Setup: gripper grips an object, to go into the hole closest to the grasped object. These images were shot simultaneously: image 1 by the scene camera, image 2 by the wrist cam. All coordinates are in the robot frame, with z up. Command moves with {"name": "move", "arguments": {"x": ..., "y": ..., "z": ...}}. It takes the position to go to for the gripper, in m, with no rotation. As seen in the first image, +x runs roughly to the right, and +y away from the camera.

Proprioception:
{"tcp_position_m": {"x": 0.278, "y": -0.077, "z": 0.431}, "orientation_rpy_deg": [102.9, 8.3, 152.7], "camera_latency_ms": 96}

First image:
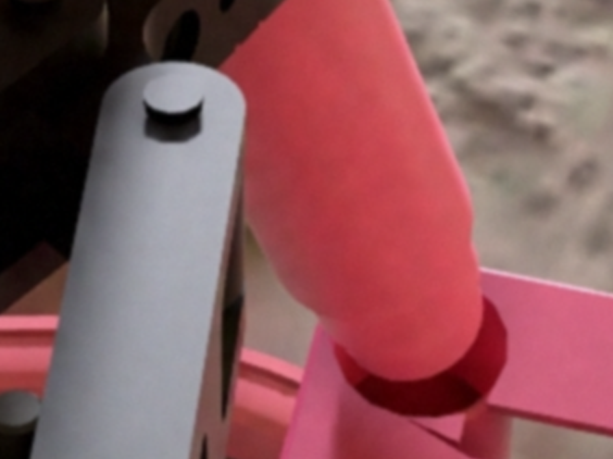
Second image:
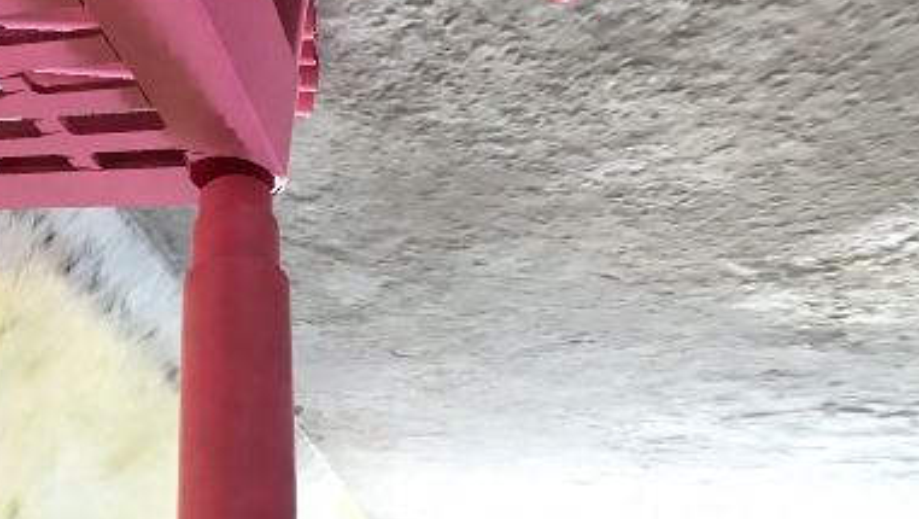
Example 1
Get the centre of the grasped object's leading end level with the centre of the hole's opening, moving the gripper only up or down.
{"name": "move", "arguments": {"x": 0.278, "y": -0.077, "z": 0.426}}
